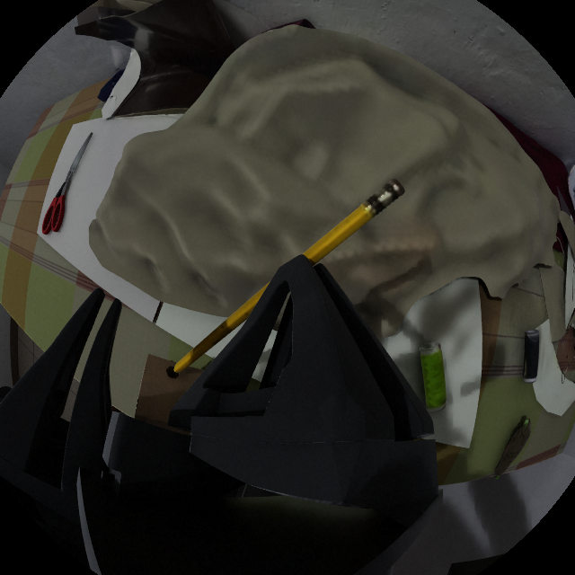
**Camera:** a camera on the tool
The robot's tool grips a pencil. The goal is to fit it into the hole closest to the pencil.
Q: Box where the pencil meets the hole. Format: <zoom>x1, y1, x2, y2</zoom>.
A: <zoom>120, 320, 220, 420</zoom>
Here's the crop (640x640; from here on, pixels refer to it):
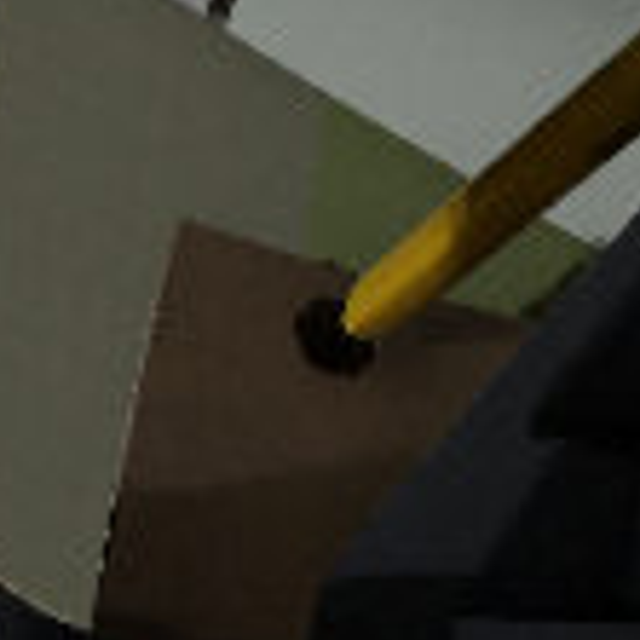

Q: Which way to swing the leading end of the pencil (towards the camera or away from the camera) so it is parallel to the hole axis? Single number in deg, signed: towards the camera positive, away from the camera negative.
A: 5

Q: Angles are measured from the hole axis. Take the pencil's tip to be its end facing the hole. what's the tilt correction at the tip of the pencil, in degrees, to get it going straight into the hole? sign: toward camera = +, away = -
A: +5°

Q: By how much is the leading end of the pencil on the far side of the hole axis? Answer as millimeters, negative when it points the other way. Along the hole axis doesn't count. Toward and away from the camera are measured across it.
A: 1.3

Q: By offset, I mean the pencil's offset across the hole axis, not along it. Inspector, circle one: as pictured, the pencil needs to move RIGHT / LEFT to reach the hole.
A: Left

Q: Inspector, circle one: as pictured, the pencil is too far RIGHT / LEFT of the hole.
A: Right
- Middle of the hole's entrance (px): (337, 336)
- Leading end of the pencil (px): (354, 326)
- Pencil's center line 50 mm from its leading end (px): (570, 142)
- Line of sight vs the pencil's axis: 33°
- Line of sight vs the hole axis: 35°
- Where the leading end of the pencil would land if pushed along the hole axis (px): (351, 333)
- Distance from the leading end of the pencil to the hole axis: 1.9 mm
